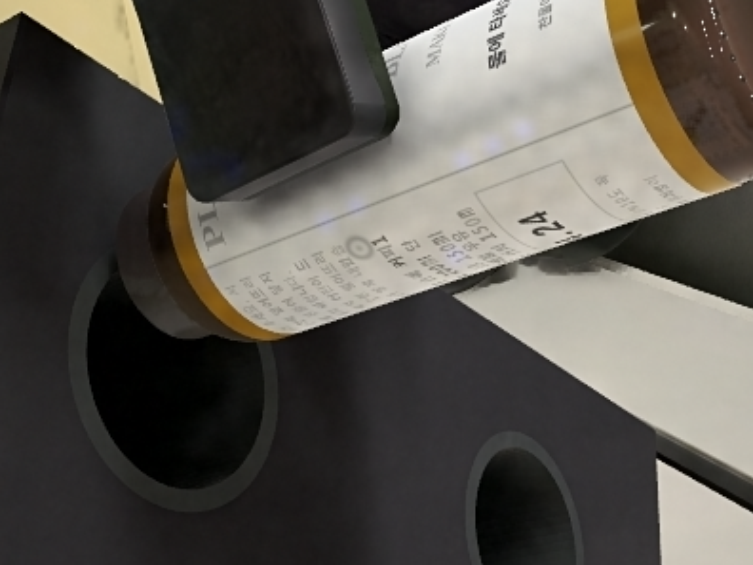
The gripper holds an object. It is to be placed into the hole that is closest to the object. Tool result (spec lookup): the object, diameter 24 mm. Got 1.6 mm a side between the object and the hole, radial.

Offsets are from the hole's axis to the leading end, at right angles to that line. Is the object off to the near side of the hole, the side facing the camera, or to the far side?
far
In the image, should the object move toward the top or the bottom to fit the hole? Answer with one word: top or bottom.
bottom
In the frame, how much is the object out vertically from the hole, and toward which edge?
11.7 mm, toward the top edge
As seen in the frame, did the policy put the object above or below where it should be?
Above
